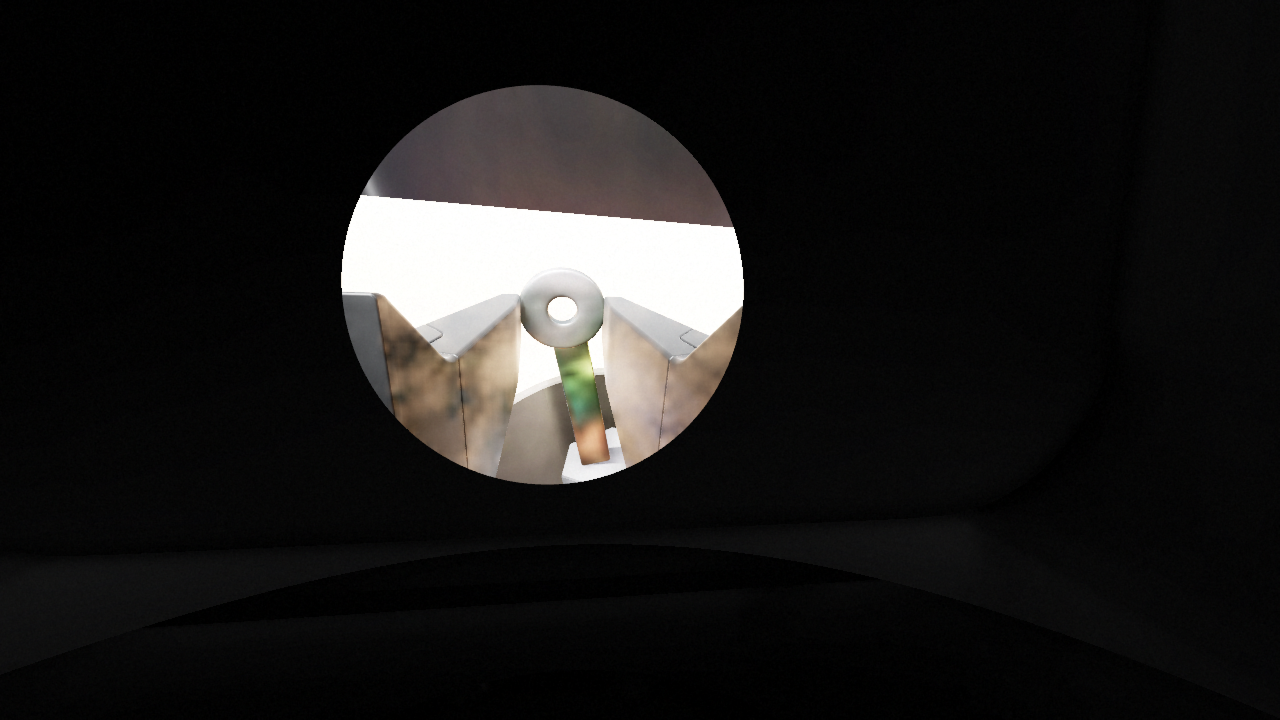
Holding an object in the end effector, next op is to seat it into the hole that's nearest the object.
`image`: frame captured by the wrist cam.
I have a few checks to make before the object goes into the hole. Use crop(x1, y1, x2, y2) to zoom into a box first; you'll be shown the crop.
crop(530, 370, 670, 510)
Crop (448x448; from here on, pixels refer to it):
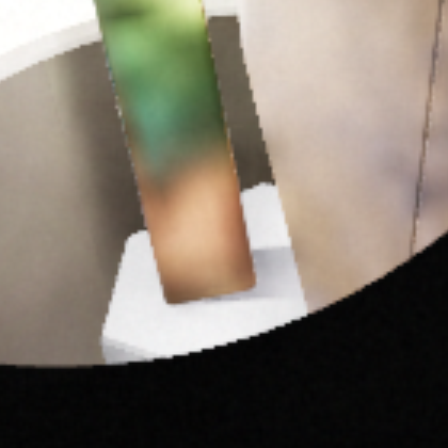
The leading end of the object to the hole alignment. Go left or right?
right
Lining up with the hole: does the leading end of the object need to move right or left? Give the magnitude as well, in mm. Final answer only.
3.6 mm right
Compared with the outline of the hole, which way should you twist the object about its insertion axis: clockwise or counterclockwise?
Twist it clockwise.
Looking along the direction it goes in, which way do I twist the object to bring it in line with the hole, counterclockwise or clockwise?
Twist it 10° clockwise.
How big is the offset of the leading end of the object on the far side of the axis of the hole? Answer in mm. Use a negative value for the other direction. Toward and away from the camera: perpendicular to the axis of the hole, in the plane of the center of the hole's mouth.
-2.7
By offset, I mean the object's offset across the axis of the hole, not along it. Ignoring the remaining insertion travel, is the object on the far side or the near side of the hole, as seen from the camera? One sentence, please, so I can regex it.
It is on the near side.
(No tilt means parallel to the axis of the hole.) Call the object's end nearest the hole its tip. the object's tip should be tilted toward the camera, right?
yes
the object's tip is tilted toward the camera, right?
no
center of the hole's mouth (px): (250, 273)
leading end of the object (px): (212, 296)
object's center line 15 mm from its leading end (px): (180, 154)
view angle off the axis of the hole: 54°
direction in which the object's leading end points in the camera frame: [0.13, 0.86, 0.49]
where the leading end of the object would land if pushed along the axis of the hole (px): (213, 300)
